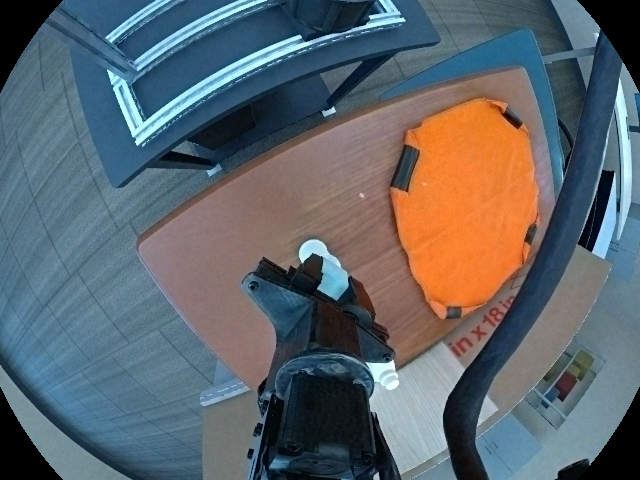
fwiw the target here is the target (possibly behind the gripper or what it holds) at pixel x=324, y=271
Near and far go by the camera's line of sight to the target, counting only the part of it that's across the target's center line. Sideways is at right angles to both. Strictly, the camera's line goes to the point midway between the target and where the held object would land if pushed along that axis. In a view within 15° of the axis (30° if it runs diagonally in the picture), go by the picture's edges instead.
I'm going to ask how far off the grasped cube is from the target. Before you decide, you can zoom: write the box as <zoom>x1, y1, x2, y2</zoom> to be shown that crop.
<zoom>270, 210, 370, 310</zoom>
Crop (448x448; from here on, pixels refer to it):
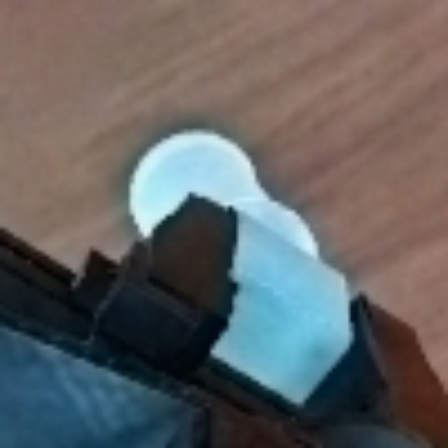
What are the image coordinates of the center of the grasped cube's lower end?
[252, 291]
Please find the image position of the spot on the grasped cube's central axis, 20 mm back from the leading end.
[248, 346]
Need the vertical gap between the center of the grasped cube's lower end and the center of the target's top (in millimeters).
6.4 mm
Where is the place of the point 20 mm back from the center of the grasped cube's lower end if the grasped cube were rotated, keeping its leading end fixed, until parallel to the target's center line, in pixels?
[282, 340]
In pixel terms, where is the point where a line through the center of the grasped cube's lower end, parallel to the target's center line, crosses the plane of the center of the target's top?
[243, 277]
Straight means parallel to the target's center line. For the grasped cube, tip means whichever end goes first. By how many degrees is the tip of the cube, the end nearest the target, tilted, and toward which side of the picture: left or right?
15° to the right
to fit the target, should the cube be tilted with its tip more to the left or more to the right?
left
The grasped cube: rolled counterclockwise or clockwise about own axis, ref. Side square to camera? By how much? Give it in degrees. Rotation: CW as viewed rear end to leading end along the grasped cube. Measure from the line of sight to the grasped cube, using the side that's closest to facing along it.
Clockwise, 31 degrees
